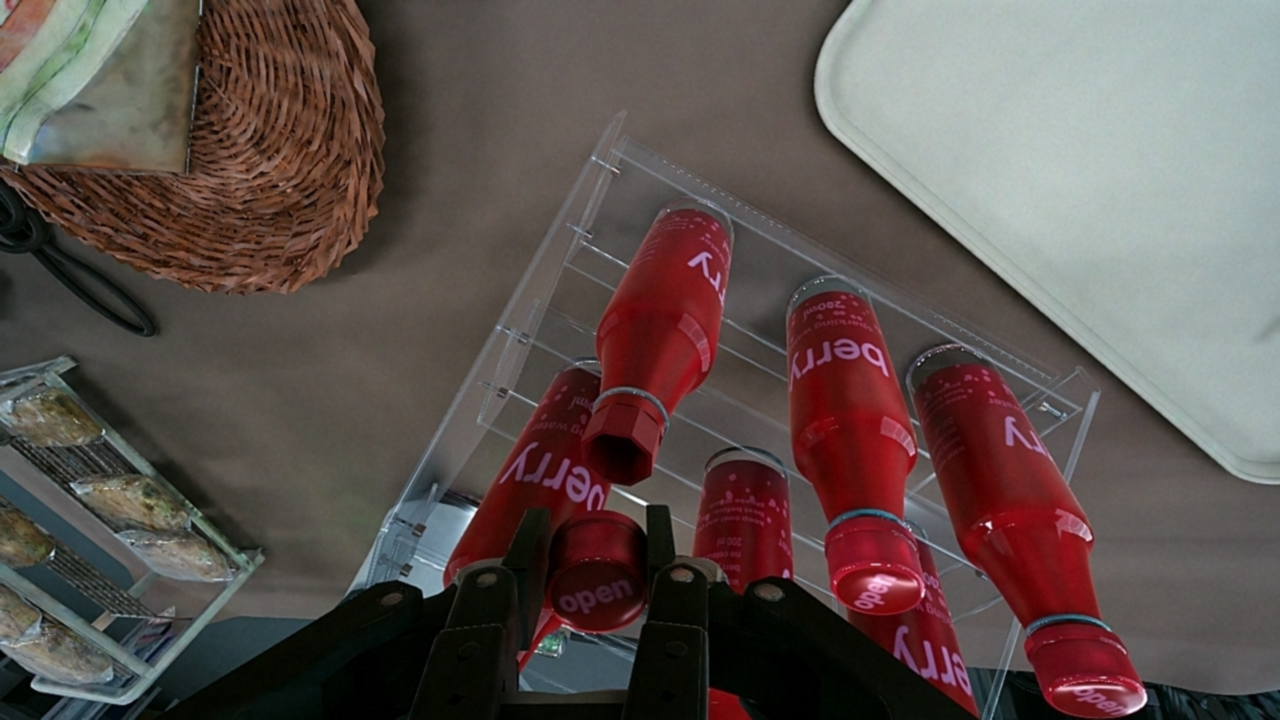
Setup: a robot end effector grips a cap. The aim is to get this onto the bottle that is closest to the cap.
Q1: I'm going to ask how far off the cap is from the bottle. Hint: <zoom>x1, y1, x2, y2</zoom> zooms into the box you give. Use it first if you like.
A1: <zoom>460, 370, 720, 630</zoom>
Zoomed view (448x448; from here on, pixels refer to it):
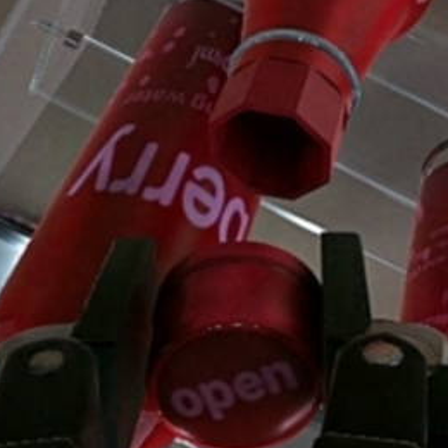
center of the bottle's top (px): (268,153)
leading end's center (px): (241,310)
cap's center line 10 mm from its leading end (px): (238,354)
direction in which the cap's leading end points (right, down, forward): [-0.02, -0.37, 0.93]
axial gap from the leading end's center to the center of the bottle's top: 20 mm
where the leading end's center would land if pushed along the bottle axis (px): (269,220)
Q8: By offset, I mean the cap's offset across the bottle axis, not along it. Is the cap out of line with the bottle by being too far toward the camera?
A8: No
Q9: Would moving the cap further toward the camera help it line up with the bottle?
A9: Yes
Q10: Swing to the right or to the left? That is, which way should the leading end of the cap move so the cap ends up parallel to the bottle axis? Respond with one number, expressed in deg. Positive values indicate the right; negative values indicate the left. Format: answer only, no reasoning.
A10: 10
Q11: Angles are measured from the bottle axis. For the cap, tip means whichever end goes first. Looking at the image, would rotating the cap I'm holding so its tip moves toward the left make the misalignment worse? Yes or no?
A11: Yes
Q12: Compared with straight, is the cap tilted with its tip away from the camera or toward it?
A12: It's tilted with its tip away from the camera.
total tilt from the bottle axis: 19°
